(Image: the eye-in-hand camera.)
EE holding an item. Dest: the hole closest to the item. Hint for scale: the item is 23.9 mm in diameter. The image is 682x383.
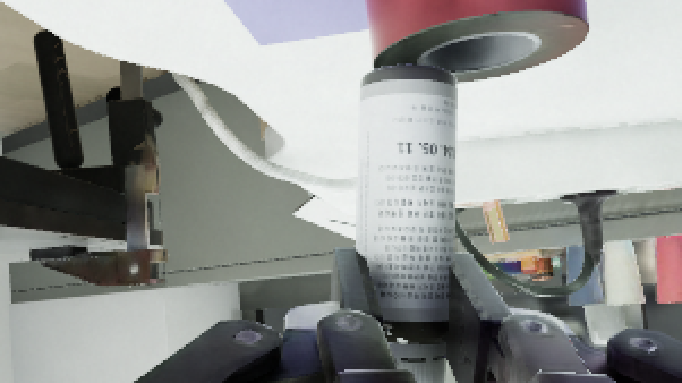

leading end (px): (408, 76)
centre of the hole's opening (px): (478, 54)
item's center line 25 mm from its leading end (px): (405, 177)
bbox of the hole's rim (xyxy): [423, 34, 535, 71]
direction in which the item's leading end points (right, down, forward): [0.03, -1.00, 0.02]
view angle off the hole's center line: 73°
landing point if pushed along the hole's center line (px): (407, 60)

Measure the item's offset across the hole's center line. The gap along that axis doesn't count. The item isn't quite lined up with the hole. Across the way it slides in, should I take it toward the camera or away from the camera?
away

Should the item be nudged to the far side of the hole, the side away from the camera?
Yes

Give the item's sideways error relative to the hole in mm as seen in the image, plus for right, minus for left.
-17.2 mm

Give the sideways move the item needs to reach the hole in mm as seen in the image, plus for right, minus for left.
+17.2 mm

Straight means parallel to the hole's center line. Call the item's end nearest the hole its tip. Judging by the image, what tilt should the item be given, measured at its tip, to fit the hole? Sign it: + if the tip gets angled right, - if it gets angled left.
-7°

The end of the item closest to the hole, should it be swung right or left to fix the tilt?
It should be swung left.
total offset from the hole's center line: 17.7 mm
